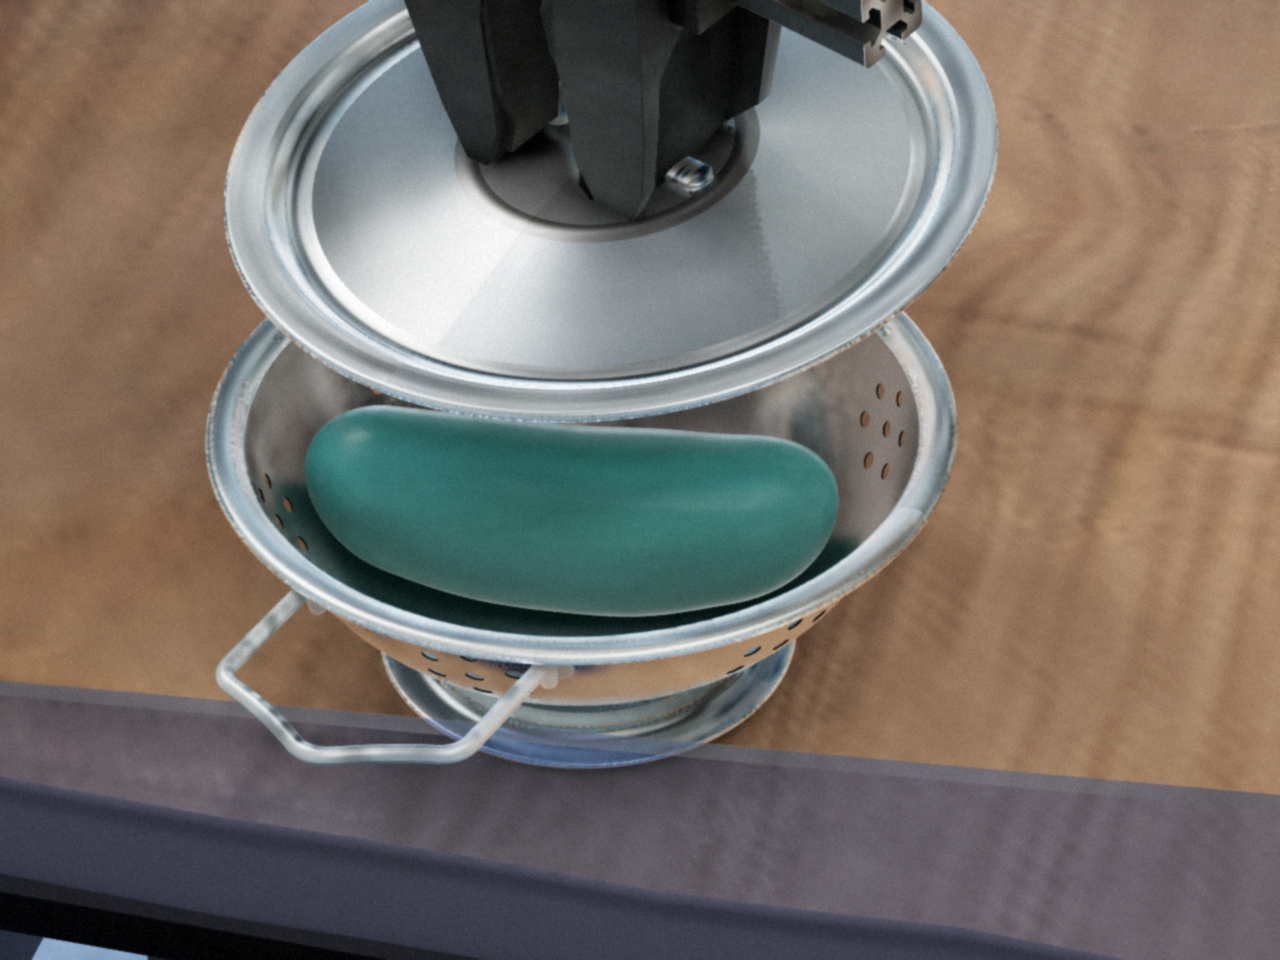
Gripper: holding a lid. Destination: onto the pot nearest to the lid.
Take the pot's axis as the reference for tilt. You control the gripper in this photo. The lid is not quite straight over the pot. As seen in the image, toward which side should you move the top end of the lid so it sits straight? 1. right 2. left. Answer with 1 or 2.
1

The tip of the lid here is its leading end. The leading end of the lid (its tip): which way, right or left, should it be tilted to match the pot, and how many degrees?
Left, 5°

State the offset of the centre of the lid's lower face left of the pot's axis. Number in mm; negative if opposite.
-5

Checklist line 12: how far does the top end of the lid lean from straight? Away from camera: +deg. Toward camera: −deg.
-6°

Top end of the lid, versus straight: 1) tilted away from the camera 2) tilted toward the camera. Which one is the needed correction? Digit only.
1

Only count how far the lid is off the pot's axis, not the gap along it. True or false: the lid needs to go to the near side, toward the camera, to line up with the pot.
True

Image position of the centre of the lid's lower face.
(610, 168)

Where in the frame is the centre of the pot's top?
(581, 412)

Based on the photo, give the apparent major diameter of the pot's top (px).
753

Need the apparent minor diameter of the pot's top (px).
451

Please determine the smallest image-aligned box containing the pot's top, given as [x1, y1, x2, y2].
[205, 204, 957, 655]

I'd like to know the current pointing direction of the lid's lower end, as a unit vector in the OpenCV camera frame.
[0.11, 0.72, 0.68]

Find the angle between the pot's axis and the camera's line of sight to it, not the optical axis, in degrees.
53

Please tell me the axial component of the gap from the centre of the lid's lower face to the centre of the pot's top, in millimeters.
34

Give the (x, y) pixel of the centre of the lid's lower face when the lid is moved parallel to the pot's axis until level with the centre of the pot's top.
(615, 383)

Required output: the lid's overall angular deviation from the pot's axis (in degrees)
8
